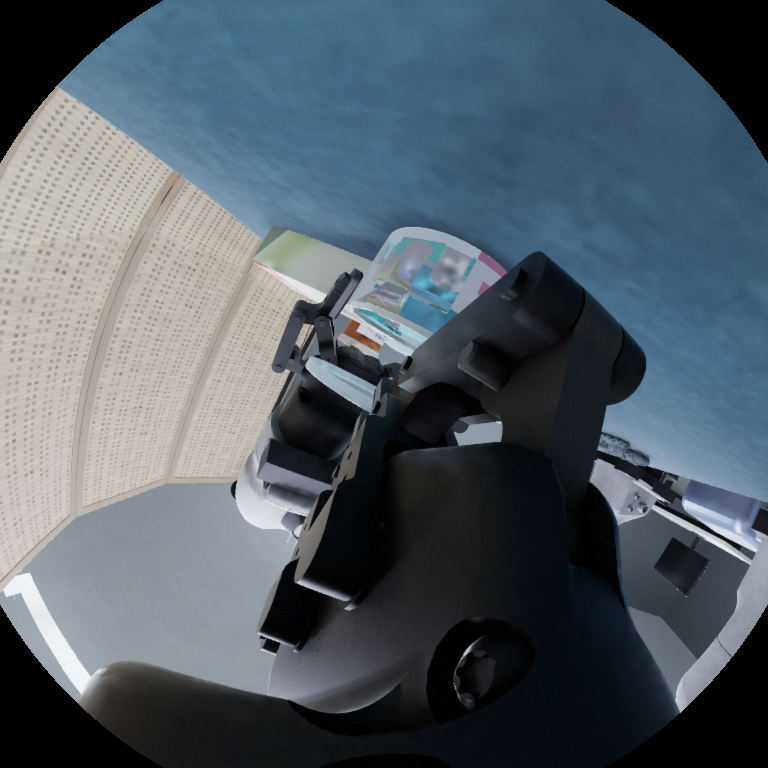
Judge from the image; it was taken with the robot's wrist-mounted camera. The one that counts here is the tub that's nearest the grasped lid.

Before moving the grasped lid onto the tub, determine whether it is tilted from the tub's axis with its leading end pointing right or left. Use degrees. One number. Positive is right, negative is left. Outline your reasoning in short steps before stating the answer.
Leading end at [384, 396]
10 mm back along its center line: [376, 410]
If it were straight, that would be at [376, 410]
The difference has a component of 0.1 px left
At about 1.63 px/mm, that's 0.1 / 1.63 = 0.1 mm
Its back end leans asin(0.1 / 10) = 1° that way, so its leading end points right
Answer: 1
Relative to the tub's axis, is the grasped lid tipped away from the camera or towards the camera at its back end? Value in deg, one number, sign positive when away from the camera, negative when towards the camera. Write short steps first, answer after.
If it were straight, the grasped lid would be seen about 95° from end-on
It's seen about 94° from end-on
Its back end leans 95 - 94 = 1° towards the camera, so its leading end points away from the camera
Answer: -1
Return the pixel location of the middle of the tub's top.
[414, 343]
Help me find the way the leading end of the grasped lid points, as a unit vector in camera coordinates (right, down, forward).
[0.48, -0.87, -0.04]
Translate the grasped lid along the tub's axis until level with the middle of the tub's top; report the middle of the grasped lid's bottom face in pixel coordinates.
[414, 342]
